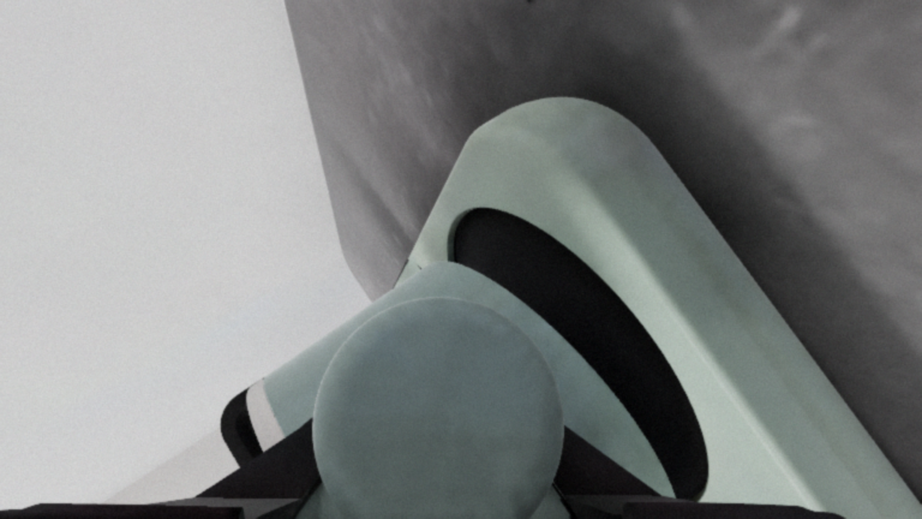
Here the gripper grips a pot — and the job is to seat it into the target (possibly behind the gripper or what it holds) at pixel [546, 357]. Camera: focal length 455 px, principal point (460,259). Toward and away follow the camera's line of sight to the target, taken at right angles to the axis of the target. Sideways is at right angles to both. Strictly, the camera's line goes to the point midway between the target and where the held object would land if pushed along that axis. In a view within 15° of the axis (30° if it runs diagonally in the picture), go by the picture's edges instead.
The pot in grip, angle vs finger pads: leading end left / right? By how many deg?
49° right
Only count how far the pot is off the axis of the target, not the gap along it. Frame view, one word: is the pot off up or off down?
down
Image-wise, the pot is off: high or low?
Low
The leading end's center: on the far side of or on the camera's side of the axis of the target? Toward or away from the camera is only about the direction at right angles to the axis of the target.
far side
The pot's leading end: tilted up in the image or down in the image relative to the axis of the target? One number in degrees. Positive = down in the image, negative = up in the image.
-4
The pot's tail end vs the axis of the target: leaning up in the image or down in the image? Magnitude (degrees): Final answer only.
4° down
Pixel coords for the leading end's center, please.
(526,394)
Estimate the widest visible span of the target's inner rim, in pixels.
371
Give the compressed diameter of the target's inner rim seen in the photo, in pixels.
140
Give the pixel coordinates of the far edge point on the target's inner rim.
(510,389)
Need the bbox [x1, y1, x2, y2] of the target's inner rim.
[447, 208, 706, 507]
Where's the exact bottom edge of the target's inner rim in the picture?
(669,510)
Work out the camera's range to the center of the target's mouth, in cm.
22.3 cm
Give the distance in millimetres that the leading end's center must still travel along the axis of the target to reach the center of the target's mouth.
16.0 mm
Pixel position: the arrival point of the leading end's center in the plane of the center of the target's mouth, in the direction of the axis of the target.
(551,375)
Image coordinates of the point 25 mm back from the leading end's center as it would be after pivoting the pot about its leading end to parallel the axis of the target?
(485,428)
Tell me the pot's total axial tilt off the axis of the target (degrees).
4
